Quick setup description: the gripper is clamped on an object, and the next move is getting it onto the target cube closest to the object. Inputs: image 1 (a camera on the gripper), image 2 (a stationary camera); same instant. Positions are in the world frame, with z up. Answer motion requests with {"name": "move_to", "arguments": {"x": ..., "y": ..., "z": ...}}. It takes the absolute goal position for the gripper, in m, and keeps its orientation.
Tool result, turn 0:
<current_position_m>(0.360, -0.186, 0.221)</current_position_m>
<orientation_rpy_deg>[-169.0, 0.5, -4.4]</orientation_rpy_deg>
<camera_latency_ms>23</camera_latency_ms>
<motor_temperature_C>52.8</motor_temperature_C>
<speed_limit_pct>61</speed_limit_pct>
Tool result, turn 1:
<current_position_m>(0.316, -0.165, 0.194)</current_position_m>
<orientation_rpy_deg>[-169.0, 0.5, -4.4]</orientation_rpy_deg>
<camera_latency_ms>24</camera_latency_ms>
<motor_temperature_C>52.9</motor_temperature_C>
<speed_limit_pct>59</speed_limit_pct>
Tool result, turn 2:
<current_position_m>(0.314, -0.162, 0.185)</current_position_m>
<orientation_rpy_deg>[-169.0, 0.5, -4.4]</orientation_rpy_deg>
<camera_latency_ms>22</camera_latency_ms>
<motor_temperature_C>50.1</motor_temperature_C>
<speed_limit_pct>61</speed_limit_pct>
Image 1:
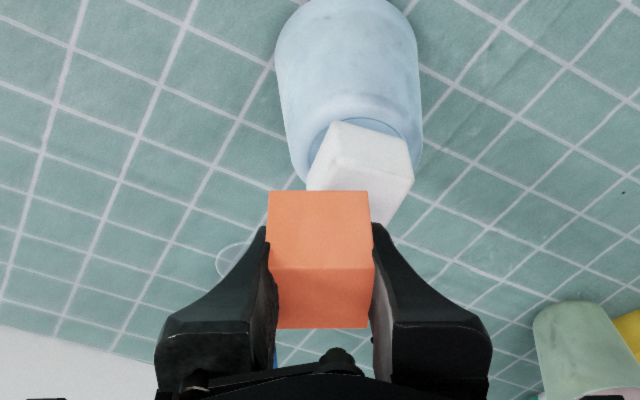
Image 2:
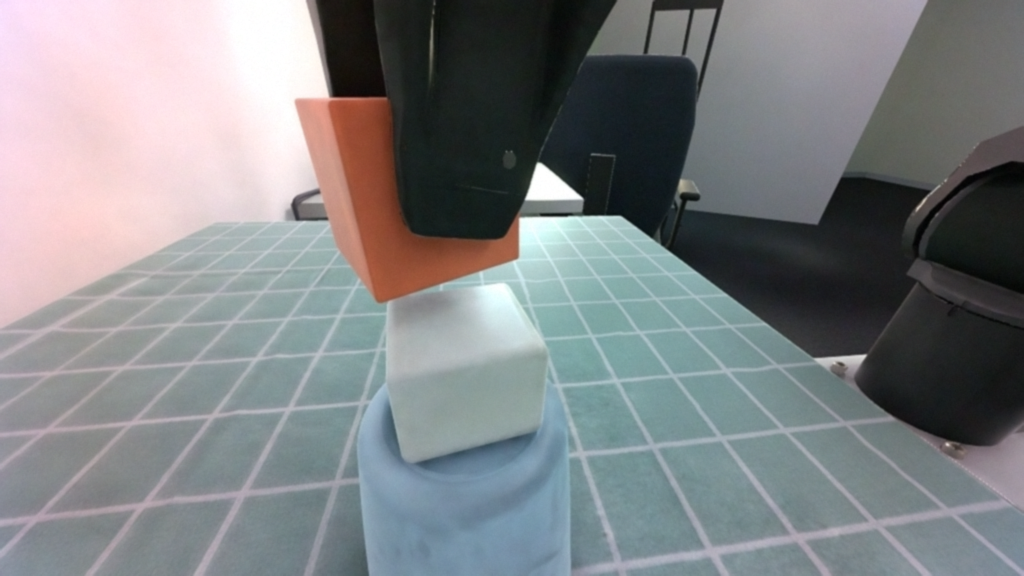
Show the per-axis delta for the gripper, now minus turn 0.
(-0.046, 0.024, -0.036)

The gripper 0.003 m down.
{"name": "move_to", "arguments": {"x": 0.314, "y": -0.162, "z": 0.182}}

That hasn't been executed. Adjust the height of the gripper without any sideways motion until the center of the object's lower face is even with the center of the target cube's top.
{"name": "move_to", "arguments": {"x": 0.314, "y": -0.162, "z": 0.174}}
